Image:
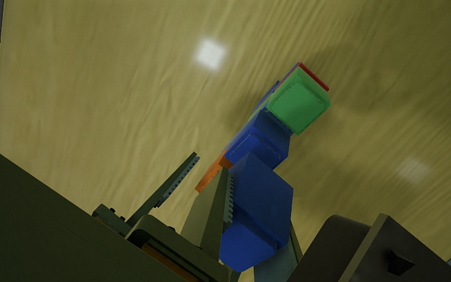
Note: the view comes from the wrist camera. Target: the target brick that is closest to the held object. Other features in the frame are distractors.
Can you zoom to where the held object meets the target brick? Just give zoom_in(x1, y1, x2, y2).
zoom_in(140, 82, 340, 282)
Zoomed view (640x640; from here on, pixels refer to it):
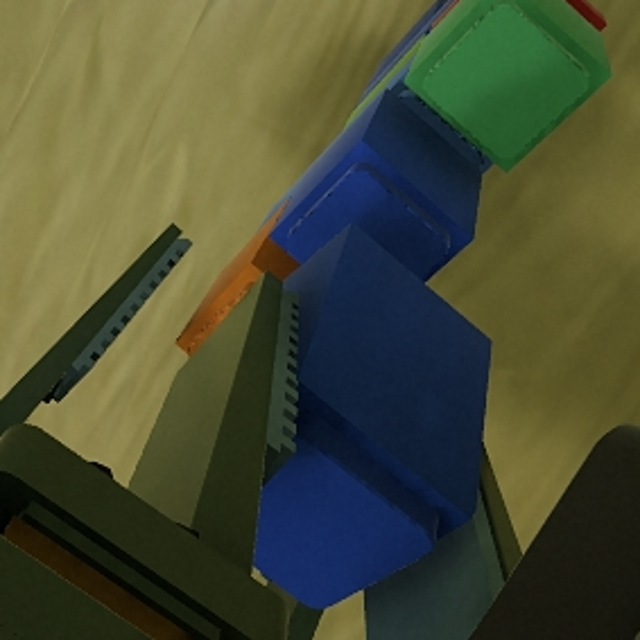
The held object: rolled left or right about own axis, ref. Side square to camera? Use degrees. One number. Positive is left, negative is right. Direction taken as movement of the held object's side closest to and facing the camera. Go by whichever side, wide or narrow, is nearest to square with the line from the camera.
-30
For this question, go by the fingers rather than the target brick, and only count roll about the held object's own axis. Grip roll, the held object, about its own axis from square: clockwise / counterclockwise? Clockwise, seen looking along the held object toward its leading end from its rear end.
Clockwise
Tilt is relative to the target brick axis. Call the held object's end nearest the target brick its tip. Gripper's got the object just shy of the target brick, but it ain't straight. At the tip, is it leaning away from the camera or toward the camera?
Toward
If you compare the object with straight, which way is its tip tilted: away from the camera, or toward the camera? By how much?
Toward the camera, 8 degrees
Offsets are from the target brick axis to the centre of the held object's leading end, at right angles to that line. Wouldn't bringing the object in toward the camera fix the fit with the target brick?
No
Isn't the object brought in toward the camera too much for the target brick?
Yes
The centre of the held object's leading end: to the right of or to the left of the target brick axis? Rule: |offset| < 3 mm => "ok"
Right
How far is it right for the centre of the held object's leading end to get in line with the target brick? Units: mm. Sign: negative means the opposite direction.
-4
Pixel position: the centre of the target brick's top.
[364, 247]
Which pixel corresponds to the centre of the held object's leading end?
[360, 330]
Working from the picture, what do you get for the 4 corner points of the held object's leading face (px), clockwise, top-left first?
[236, 320], [352, 220], [493, 340], [367, 425]
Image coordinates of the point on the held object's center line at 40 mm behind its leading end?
[310, 509]
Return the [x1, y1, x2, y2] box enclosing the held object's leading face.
[236, 220, 493, 425]
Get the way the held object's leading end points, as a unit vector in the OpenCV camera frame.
[0.25, -0.51, 0.83]
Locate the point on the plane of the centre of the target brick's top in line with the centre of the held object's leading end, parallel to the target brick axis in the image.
[389, 238]
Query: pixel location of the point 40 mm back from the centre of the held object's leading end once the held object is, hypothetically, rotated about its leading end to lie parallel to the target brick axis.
[312, 478]
